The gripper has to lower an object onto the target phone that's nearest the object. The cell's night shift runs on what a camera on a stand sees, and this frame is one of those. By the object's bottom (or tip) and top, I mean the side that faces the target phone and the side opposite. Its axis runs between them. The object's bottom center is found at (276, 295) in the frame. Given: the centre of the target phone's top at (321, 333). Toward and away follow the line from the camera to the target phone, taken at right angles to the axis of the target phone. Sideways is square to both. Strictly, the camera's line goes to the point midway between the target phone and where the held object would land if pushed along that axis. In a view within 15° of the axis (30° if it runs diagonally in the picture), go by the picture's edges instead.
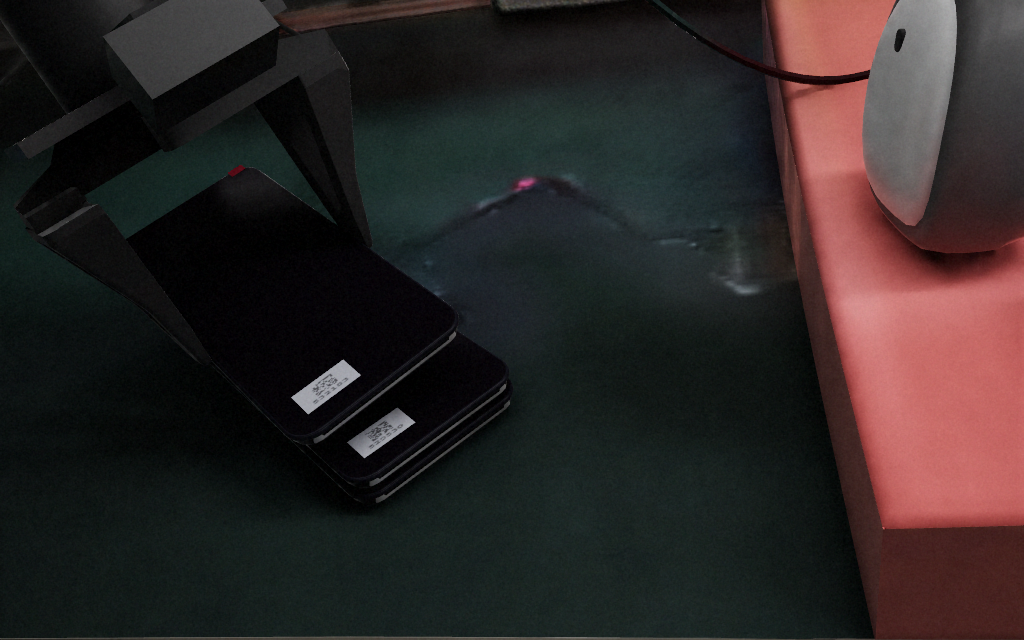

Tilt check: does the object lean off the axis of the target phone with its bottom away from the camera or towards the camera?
away
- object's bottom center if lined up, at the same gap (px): (305, 295)
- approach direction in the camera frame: [0.18, 0.76, 0.63]
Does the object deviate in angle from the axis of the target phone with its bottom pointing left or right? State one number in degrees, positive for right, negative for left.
4
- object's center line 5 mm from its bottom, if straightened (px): (272, 286)
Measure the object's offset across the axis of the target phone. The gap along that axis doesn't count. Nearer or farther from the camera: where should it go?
nearer
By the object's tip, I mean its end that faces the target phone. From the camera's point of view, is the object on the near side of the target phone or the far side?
The far side.
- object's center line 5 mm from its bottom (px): (272, 287)
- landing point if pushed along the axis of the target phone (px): (292, 333)
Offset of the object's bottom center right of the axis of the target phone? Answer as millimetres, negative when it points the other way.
-10.7
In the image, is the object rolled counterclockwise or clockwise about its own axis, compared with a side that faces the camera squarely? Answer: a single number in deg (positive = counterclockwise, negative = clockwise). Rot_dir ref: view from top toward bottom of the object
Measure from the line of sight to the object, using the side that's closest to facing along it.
14
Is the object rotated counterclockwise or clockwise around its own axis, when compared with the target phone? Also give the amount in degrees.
1 deg clockwise
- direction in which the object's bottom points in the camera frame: [0.21, 0.69, 0.69]
